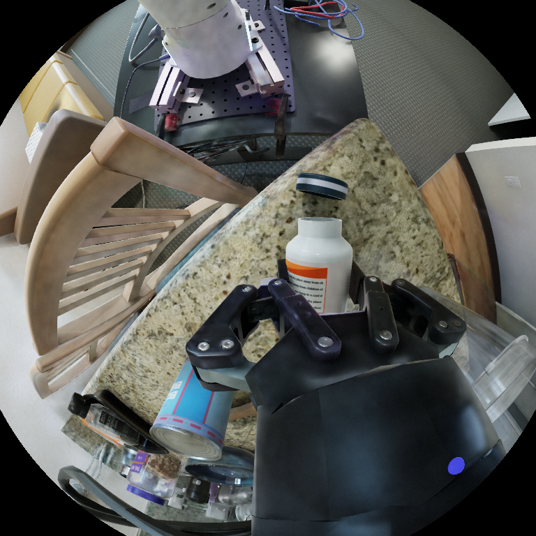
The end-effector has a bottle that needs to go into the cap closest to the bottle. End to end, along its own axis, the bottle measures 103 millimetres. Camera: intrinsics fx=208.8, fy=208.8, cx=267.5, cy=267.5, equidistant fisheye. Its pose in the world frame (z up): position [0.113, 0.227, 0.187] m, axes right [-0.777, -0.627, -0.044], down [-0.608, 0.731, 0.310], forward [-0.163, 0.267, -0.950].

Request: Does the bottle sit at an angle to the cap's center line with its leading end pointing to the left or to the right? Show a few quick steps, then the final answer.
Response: Leading end at (320, 219)
50 mm back along its center line: (317, 283)
If it were straight, that would be at (304, 283)
The difference has a component of 12.7 px to the right
At about 1.28 px/mm, that's 12.7 / 1.28 = 9.9 mm
Its rear end leans asin(9.9 / 50) = 11° that way, so its leading end points to the left
=> left

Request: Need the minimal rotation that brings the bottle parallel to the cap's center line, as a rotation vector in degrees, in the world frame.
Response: [1, 0, -12]

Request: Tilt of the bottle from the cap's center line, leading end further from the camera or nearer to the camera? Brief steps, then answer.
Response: If it were straight, the bottle would be seen about 92° from end-on
It's seen about 95° from end-on
Its rear end leans 95 - 92 = 3° further from the camera, so its leading end points nearer to the camera
=> nearer

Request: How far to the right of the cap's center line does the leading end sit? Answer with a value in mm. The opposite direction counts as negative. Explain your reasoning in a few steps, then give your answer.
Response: Leading end at (320, 219), cap at (320, 195)
Gap along the axis ≈ 18.0 mm
Pushed straight in, it lands at (325, 194)
Its miss has a component of 4.3 px to the right
Scale that way ≈ 1.35 px/mm
Offset = 4.3 / 1.35 = 3.2 mm
=> 3.2

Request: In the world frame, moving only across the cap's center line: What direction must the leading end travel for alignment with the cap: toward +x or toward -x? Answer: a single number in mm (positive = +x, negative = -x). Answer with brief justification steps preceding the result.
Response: Move to the right ≈ -3.2 mm, along [-0.86, -0.47, 0.20]
Move further from the camera ≈ 13.2 mm, along [-0.18, -0.10, -0.98]
x: -3.2 × -0.86 + 13.2 × -0.18 = 0.4 mm
=> 0.4
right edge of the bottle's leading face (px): (341, 220)
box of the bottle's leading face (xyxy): [298, 217, 341, 221]
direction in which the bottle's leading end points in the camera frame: [-0.03, -0.95, -0.32]
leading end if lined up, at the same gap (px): (316, 217)
